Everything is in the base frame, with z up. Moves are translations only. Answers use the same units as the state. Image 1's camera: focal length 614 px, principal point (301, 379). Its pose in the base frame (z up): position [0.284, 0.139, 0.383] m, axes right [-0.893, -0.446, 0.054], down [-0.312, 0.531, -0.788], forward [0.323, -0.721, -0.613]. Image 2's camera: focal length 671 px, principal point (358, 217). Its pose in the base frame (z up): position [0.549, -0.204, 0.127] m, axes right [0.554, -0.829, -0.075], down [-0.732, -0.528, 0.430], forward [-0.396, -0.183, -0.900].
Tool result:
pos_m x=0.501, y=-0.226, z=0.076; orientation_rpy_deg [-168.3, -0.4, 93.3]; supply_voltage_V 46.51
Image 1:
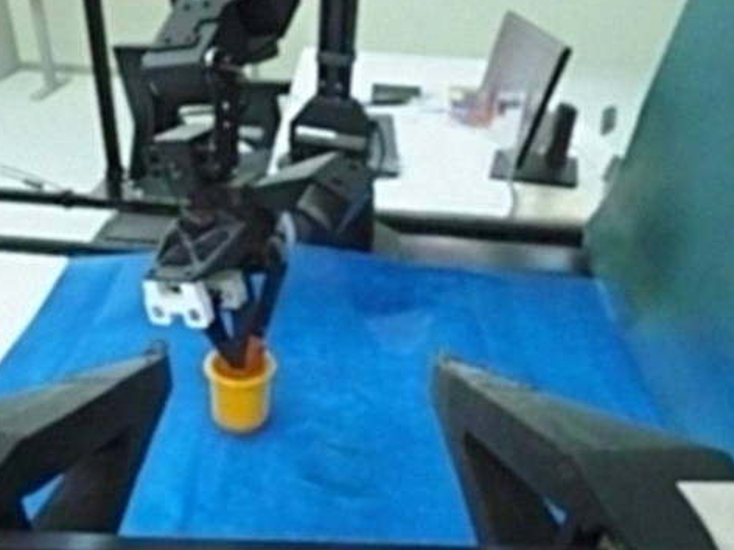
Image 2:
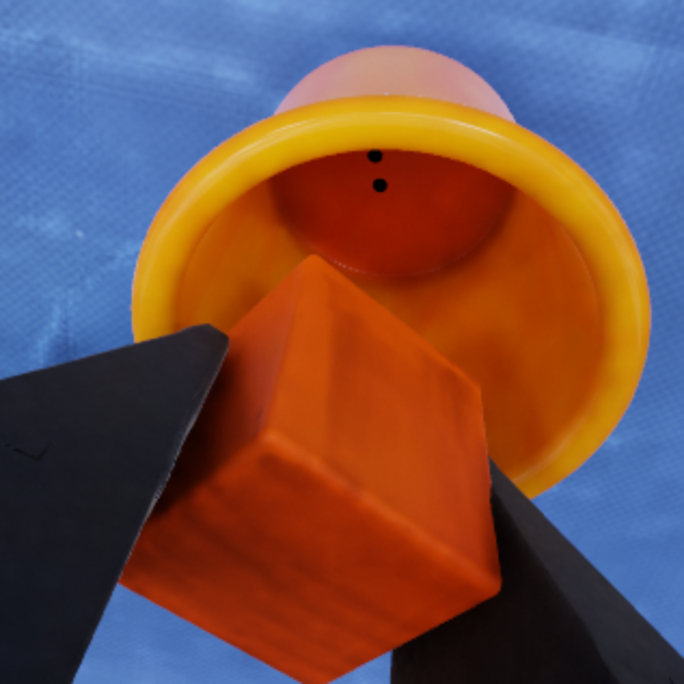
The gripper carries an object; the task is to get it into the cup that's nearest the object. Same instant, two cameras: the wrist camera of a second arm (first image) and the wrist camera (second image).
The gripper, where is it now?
x=0.501, y=-0.226, z=0.076
